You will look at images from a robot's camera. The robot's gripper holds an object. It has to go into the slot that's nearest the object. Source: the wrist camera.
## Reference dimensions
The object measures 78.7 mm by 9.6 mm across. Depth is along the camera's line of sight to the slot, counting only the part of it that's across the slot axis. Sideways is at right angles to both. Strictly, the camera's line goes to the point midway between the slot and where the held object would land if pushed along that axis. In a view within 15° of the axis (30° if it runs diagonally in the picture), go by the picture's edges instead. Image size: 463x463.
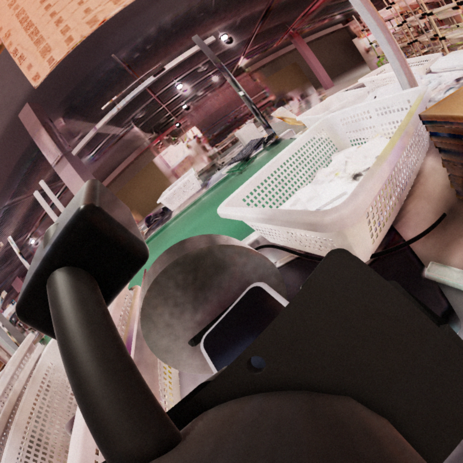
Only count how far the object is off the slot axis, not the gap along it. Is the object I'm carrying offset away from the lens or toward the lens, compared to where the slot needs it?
It's offset toward the lens.
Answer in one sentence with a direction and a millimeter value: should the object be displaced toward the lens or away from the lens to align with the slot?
It should be displaced 15.8 mm away from the lens.
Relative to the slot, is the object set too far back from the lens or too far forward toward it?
Too far forward toward the lens, 15.8 mm.
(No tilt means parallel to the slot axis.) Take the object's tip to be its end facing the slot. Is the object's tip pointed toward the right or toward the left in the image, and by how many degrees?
Toward the left, 4°
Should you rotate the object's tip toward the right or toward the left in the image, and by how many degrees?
Toward the right, 4°
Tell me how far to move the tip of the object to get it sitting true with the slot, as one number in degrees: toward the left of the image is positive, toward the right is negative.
-4°
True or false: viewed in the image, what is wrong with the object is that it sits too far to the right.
True
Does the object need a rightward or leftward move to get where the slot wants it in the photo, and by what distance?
Leftward, 10.3 mm
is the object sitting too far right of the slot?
yes
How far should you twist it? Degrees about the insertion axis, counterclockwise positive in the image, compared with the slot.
-6
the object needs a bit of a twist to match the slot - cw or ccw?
cw
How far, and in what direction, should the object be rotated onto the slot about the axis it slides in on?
6 degrees clockwise
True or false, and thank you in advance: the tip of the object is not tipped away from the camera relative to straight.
True
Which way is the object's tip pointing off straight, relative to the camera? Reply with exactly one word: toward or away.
toward
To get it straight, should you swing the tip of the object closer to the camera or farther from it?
farther
